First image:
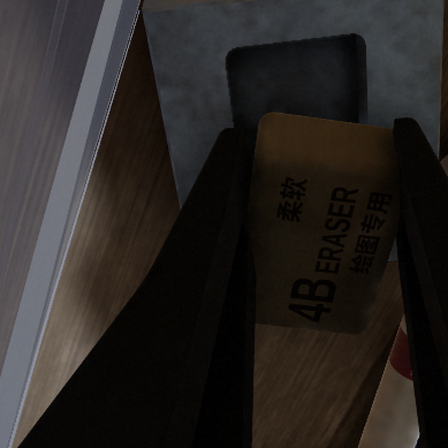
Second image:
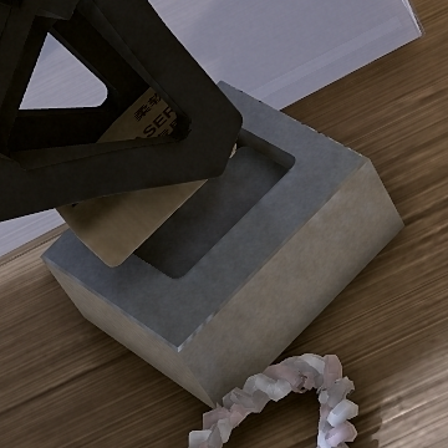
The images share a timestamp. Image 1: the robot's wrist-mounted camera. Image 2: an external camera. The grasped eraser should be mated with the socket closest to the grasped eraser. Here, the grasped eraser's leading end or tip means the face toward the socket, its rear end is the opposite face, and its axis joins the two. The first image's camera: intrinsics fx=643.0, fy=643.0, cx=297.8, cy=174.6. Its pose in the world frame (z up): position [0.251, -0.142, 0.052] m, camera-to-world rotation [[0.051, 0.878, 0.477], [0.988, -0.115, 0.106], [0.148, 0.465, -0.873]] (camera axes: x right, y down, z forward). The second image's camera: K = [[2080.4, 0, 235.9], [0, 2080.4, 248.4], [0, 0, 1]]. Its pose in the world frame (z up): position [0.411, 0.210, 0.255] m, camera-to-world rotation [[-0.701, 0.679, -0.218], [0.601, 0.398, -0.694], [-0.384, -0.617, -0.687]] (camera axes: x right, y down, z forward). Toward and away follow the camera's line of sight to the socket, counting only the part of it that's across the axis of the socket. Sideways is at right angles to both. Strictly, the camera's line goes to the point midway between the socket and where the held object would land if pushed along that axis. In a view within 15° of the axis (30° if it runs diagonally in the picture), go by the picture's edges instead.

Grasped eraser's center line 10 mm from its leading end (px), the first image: (316, 242)

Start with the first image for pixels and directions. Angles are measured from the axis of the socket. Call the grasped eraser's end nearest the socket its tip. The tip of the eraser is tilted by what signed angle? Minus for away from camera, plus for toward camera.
+5.1°

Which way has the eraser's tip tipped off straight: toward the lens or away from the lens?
Toward the lens, by 5.1°.

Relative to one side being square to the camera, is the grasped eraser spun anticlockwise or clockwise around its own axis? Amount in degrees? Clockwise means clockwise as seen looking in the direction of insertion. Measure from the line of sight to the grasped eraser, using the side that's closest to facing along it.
9.0 degrees clockwise
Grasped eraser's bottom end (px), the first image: (316, 205)
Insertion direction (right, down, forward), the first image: [-0.15, -0.47, 0.87]
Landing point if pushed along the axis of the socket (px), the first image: (306, 175)
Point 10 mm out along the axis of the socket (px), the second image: (186, 170)
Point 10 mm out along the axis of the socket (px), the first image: (311, 163)
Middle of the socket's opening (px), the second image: (203, 199)

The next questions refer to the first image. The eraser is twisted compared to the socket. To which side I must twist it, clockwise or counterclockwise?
Counterclockwise

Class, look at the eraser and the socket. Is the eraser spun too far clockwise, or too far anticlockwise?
clockwise
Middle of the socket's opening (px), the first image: (303, 140)
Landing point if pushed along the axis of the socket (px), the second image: (180, 222)

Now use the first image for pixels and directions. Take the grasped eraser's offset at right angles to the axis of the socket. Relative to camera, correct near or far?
Near

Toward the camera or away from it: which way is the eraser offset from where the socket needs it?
Away
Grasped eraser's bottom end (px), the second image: (158, 188)

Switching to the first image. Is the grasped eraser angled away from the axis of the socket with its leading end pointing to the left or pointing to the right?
Right

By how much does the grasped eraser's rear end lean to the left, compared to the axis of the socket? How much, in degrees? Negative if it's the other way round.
+11.9
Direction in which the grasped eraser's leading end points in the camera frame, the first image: [0.02, -0.59, 0.80]
